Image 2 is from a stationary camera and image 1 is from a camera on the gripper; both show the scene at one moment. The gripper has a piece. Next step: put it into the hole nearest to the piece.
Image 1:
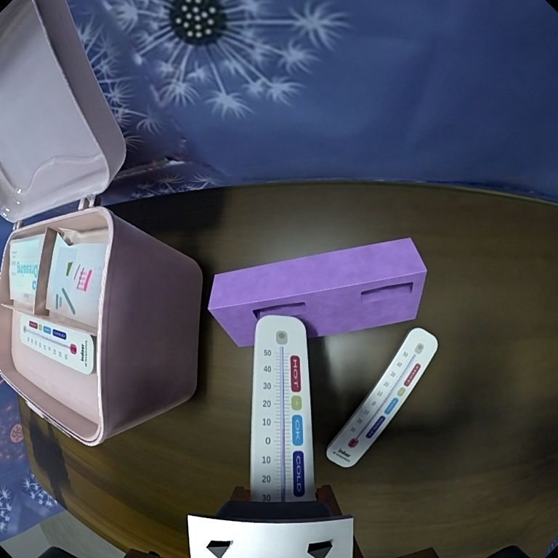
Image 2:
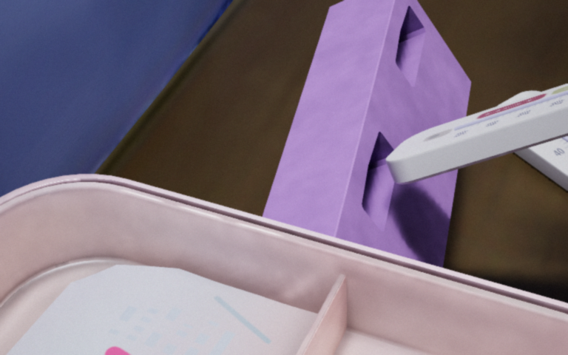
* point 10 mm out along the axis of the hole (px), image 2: [407, 170]
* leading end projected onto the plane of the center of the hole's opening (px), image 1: [280, 308]
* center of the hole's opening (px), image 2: [380, 179]
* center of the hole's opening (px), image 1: [280, 311]
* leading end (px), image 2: [397, 162]
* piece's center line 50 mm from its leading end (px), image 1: [281, 394]
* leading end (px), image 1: [280, 318]
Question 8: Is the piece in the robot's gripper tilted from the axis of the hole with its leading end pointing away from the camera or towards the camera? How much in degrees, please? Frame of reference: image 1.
towards, 2°
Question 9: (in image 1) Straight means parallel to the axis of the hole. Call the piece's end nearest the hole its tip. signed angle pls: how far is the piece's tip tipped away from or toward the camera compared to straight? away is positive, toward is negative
-2°
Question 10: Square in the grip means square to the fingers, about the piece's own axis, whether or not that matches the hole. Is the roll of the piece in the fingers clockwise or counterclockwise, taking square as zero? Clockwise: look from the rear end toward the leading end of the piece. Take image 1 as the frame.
clockwise
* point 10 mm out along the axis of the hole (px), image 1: [280, 323]
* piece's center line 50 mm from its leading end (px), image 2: [547, 115]
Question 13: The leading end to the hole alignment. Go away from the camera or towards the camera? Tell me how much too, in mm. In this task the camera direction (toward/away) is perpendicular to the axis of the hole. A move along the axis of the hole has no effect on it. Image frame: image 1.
away, 3.5 mm
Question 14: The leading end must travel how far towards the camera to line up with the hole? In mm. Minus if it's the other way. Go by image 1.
-3.5
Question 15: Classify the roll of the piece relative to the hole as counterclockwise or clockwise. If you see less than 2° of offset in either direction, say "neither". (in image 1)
clockwise
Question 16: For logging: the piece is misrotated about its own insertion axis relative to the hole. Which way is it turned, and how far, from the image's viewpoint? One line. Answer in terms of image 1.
clockwise 24 degrees
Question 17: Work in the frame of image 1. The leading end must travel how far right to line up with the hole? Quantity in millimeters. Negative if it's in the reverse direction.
-0.1
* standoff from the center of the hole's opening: 8.2 mm
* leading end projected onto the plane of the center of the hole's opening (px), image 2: [375, 170]
